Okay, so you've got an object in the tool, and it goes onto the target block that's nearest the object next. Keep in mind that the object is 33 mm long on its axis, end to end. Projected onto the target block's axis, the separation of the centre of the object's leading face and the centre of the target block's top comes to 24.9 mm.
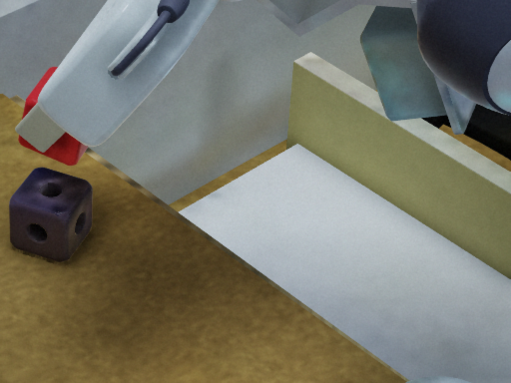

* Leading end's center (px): [57, 139]
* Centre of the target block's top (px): [50, 189]
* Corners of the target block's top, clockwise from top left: [36, 163], [92, 180], [65, 216], [8, 198]
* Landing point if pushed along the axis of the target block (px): [57, 176]
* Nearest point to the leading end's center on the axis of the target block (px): [50, 152]
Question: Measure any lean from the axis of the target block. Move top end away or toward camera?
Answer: away
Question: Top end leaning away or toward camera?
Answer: toward
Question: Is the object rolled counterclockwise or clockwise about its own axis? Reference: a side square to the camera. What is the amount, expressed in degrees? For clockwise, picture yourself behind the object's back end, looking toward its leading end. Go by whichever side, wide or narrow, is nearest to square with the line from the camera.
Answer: Clockwise, 16°
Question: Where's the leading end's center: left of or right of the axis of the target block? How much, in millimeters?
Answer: Right, 3.6 mm
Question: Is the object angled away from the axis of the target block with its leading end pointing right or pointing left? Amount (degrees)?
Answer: Left, 9°
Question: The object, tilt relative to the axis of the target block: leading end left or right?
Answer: Left
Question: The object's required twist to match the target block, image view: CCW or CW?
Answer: CW
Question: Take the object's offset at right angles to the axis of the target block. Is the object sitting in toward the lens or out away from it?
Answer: out
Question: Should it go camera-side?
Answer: Yes.
